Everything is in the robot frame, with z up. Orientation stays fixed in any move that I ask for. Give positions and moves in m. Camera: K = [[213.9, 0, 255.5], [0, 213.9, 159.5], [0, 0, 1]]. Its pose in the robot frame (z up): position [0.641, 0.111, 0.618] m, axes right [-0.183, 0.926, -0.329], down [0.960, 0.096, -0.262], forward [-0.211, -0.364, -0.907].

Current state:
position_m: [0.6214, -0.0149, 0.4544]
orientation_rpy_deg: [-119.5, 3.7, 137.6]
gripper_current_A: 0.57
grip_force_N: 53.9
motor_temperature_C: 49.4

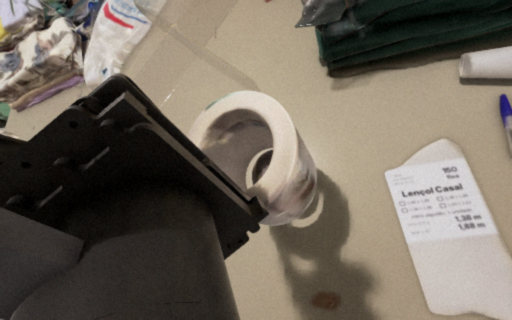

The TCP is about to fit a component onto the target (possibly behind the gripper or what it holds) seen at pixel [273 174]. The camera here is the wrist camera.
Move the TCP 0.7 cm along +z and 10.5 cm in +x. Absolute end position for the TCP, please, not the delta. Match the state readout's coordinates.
[0.7264, -0.0149, 0.4614]
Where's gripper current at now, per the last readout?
0.57 A
